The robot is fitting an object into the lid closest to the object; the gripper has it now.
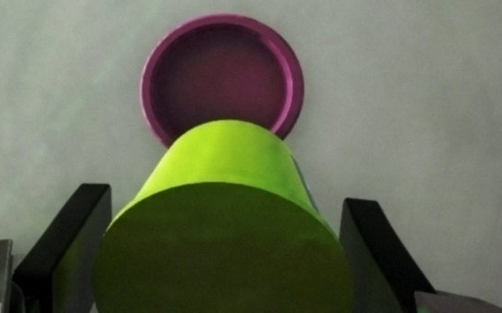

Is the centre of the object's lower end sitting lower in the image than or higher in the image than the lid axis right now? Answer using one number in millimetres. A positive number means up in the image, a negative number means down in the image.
-27
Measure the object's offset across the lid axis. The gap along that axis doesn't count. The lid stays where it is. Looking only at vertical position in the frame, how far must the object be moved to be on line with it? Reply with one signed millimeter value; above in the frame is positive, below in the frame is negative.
+27 mm
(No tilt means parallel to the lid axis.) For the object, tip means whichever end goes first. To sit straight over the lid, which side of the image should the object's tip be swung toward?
Right
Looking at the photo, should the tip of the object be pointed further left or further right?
It should be pointed further right.
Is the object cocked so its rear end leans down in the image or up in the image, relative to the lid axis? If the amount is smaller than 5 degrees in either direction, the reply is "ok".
Down
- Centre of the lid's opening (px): (218, 88)
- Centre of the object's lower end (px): (228, 178)
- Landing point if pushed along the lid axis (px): (232, 176)
